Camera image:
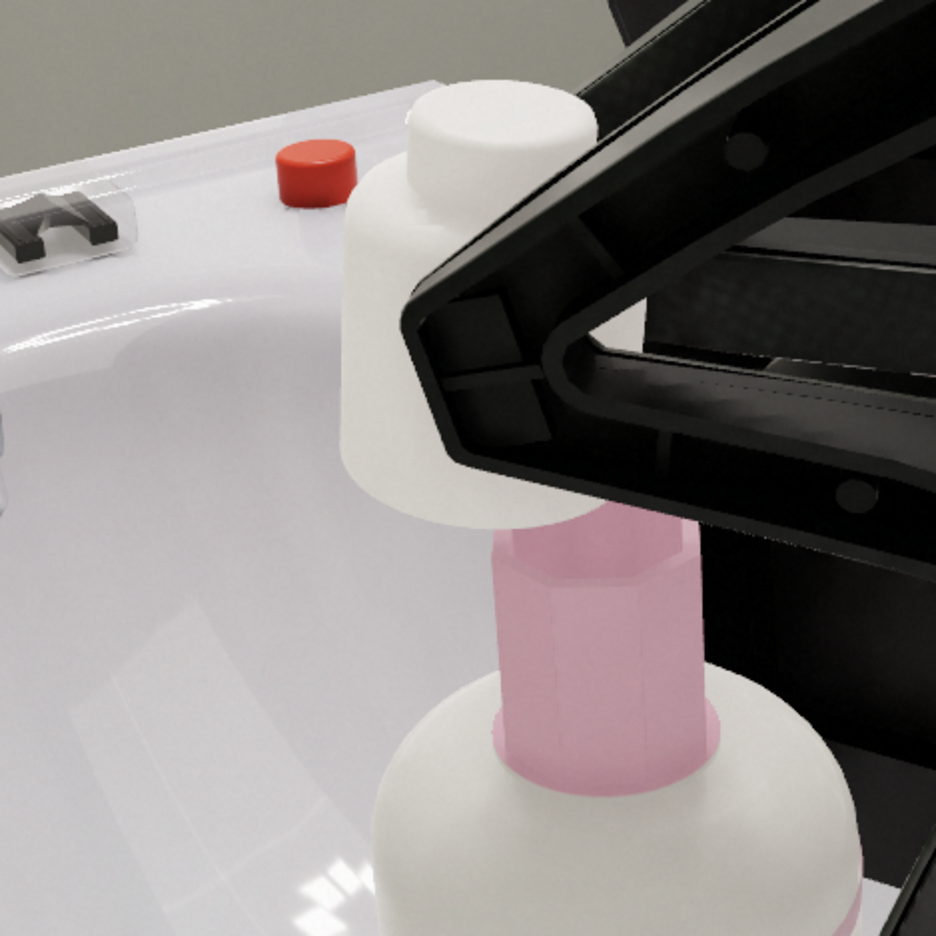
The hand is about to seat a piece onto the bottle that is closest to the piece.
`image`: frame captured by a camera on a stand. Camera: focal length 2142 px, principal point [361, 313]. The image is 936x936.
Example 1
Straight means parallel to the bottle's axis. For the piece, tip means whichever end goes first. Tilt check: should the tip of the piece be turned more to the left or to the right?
right

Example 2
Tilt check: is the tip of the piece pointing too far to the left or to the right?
left

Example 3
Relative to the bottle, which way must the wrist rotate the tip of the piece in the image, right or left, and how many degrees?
Right, 6 degrees

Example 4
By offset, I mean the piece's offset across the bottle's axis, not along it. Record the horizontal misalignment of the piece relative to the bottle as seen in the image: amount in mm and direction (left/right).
8.7 mm left

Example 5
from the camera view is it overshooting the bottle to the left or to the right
to the left

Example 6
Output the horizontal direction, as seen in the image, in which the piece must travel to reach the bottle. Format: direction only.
right

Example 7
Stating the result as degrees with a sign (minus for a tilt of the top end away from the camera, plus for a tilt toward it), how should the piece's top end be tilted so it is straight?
-4°

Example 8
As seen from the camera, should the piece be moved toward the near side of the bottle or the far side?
far

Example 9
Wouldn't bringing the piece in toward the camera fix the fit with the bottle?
No

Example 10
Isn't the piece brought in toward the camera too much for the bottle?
Yes
